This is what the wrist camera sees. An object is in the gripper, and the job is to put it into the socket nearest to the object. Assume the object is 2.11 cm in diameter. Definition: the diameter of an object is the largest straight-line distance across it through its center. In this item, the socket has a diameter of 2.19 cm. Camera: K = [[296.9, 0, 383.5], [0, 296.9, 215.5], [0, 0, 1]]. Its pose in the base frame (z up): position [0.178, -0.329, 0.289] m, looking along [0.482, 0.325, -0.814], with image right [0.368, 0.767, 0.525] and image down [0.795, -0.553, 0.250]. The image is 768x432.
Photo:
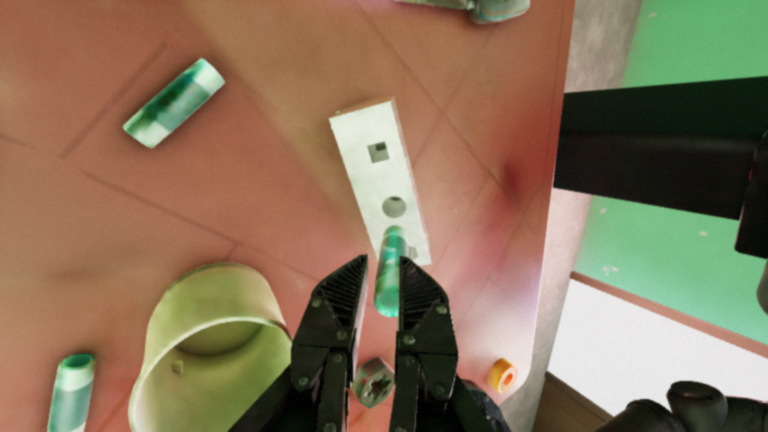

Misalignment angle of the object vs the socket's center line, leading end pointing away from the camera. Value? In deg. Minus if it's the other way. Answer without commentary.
7.6

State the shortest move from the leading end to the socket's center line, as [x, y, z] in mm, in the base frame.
[-12.8, 2.6, 0.4]

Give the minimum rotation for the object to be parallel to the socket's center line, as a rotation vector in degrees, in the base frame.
[4, 5, 4]

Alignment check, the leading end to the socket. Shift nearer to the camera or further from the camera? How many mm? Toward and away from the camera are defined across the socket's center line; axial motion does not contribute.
nearer, 12.6 mm

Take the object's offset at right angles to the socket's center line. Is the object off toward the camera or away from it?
away
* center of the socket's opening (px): (394, 207)
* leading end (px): (395, 235)
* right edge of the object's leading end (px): (406, 237)
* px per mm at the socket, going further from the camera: 1.0
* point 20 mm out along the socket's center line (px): (392, 217)
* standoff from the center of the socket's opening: 28.4 mm
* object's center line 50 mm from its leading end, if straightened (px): (391, 273)
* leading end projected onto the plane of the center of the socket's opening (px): (396, 220)
